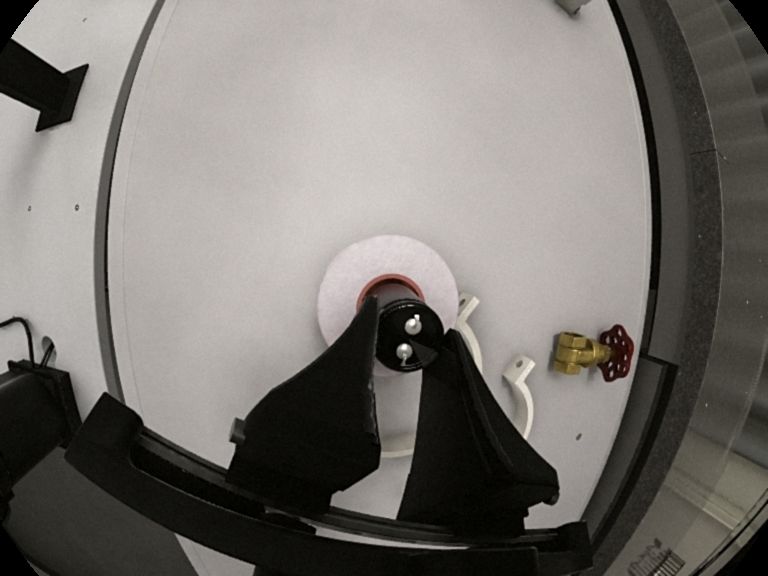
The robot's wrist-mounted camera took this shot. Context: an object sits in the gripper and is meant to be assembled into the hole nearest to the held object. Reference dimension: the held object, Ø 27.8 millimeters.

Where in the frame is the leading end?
(392,310)

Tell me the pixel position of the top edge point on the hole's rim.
(391,278)

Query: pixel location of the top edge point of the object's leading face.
(392,283)

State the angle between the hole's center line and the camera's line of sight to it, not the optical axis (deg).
16

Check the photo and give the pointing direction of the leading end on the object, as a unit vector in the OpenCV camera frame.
[-0.12, -0.17, 0.98]

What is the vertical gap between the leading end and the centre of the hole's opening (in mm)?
3.8

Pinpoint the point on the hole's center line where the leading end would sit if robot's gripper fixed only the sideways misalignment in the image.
(393,310)

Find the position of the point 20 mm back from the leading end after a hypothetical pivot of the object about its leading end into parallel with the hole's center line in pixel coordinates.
(401,318)

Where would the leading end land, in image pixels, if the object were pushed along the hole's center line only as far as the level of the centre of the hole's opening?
(390,309)

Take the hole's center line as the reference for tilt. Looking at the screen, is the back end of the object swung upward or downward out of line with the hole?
downward

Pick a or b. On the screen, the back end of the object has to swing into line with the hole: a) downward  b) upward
b
